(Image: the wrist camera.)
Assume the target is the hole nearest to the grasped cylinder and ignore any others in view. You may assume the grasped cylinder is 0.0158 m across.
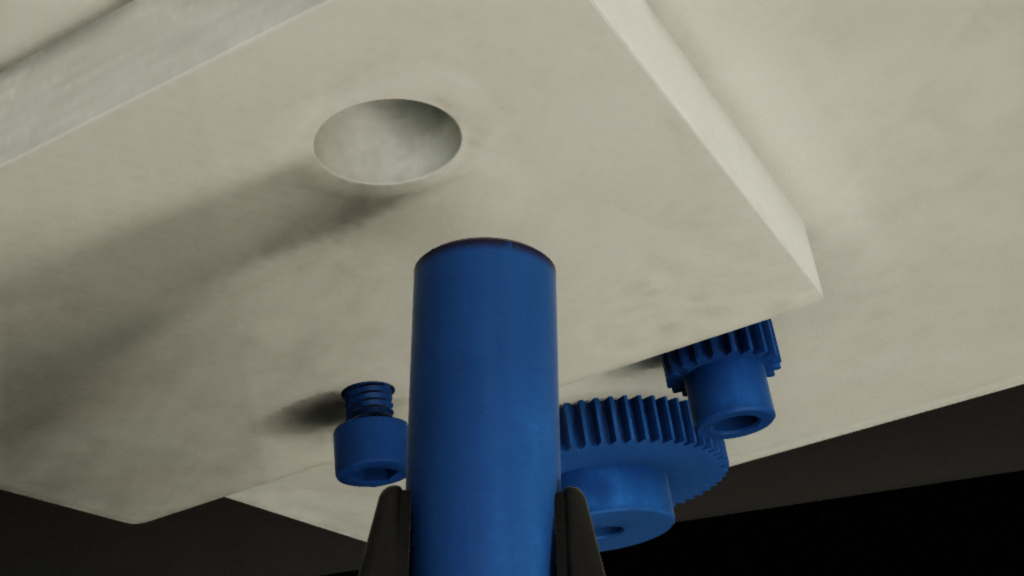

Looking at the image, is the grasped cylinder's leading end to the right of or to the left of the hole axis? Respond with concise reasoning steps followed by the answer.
Leading end at (485, 269), hole at (388, 144)
Gap along the axis ≈ 17.9 mm
Pushed straight in, it lands at (468, 138)
Its miss has a component of 80.1 px to the right
Scale that way ≈ 8.47 px/mm
Offset = 80.1 / 8.47 = 9.5 mm
Final answer: Right

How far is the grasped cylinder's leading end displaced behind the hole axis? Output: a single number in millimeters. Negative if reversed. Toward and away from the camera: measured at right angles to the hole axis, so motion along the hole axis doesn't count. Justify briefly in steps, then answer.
Leading end at (485, 269), hole at (388, 144)
Gap along the axis ≈ 17.9 mm
Pushed straight in, it lands at (468, 138)
Its miss has a component of 1.6 px away from the viewer
Scale that way ≈ 4.86 px/mm
Offset = 1.6 / 4.86 = 0.3 mm
Final answer: 0.3

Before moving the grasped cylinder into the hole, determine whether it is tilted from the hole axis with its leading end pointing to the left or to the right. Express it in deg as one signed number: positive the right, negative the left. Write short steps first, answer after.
Leading end at (485, 269)
30 mm back along its center line: (483, 533)
If it were straight, that would be at (519, 531)
The difference has a component of 36.1 px to the left
At about 9.98 px/mm, that's 36.1 / 9.98 = 3.6 mm
Its tail end leans asin(3.6 / 30) = 7° that way, so its leading end points to the right
Final answer: 7

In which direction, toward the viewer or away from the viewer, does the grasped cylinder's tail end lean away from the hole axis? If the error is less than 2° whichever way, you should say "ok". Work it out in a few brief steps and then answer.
If it were straight, the grasped cylinder would be seen about 62° from end-on
It's seen about 62° from end-on
Its tail end leans 62 - 62 = 0°
Final answer: ok

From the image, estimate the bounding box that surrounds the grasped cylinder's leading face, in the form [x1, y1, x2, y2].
[414, 234, 556, 301]

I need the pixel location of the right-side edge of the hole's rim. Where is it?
(461, 137)

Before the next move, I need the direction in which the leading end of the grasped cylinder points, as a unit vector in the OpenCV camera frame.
[0.00, -0.89, 0.46]

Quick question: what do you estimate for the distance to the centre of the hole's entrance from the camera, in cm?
14.4 cm
